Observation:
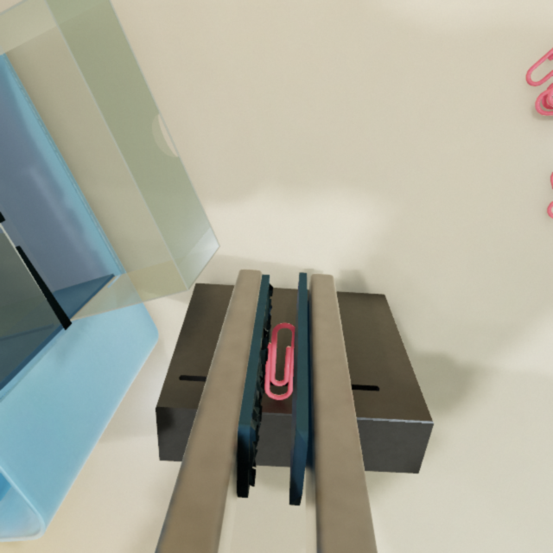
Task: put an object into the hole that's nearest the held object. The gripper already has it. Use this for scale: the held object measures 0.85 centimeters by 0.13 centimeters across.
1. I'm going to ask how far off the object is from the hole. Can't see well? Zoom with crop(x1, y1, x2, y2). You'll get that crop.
crop(180, 270, 340, 430)
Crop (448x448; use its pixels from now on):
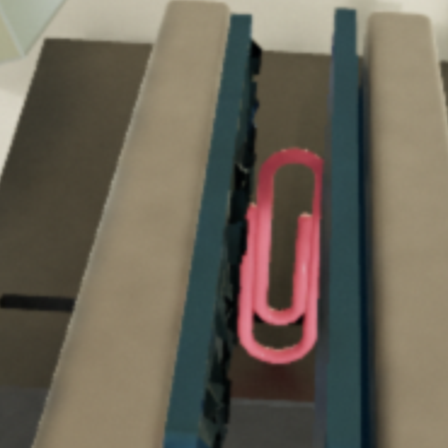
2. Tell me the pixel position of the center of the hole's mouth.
(280, 316)
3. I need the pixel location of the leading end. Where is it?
(275, 361)
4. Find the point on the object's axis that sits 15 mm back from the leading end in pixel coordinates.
(282, 259)
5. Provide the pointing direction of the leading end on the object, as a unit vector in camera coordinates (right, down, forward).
[-0.04, 0.84, 0.54]
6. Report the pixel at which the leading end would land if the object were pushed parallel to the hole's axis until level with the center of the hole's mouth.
(275, 366)
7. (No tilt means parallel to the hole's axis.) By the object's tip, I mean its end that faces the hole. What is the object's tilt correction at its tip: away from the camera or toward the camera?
The tip needs 4° toward the camera.
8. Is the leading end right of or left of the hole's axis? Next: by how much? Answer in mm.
0.1 mm left
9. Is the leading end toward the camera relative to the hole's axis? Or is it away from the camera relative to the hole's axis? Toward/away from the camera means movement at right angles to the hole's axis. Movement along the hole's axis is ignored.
Toward
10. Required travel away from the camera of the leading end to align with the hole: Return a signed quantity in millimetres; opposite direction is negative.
8.1
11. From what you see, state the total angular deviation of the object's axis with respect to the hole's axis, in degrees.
4
